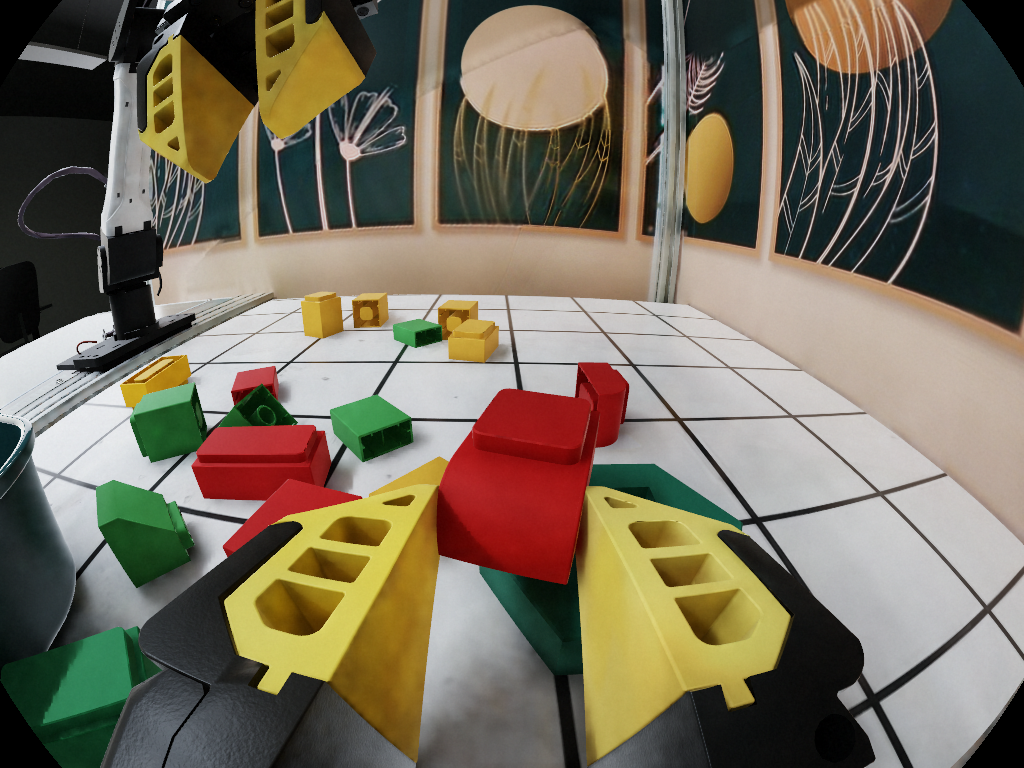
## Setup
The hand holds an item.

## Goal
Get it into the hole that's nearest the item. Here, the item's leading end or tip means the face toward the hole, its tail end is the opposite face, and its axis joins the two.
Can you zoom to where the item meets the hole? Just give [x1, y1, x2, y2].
[240, 198, 810, 768]
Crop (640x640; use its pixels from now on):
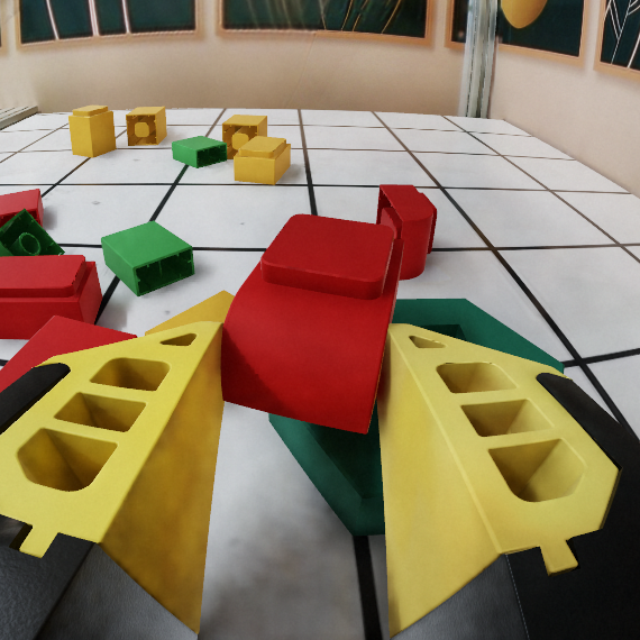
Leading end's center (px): (319, 345)
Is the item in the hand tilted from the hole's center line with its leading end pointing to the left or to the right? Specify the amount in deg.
0 degrees
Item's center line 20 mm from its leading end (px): (323, 275)
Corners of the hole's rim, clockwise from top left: (366, 325), (459, 324), (505, 430), (386, 440)
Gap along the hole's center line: 2.2 cm
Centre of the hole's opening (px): (429, 374)
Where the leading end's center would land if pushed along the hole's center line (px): (315, 406)
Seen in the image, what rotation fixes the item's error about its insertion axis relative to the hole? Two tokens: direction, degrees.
anticlockwise 16
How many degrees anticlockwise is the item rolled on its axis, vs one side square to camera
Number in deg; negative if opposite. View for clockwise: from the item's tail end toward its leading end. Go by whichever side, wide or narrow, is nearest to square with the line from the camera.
-12
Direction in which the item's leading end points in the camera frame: [-0.02, 0.91, 0.41]
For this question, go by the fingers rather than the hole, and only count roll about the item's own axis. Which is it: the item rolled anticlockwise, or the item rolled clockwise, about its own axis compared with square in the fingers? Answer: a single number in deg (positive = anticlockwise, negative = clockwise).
-15
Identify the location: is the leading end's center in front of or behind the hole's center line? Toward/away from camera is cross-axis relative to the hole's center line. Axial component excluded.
In front
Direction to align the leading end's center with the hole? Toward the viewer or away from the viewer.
Away
